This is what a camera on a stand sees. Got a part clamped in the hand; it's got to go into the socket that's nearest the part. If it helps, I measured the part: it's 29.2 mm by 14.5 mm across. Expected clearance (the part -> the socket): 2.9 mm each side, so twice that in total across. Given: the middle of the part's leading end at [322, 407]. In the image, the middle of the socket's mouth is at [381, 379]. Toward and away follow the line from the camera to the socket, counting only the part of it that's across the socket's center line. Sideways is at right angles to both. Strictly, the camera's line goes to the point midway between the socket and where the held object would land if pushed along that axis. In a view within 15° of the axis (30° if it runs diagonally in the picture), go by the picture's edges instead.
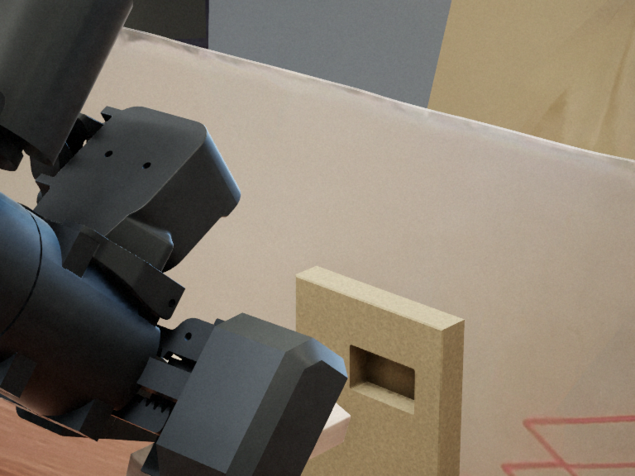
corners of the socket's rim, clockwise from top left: [349, 344], [415, 369], [414, 415], [349, 388]
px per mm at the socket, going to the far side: 1.7
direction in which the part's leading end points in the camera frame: [0.70, -0.29, 0.65]
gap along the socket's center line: 35.1 mm
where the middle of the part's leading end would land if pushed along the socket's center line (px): [381, 379]
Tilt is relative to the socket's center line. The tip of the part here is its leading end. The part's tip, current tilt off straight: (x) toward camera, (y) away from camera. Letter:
x
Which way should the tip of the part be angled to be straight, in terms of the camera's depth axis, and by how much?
Away from the camera, 2°
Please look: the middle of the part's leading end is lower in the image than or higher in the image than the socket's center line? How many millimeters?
0.2 mm higher
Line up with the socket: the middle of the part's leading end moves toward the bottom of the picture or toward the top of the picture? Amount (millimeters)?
0.2 mm down
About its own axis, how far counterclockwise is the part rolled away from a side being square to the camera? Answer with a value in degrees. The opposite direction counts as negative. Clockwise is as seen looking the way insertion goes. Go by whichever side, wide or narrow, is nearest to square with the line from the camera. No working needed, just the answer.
34
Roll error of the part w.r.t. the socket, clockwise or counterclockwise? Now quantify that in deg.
19° clockwise
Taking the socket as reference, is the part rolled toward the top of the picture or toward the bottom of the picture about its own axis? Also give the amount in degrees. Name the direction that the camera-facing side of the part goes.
19° down
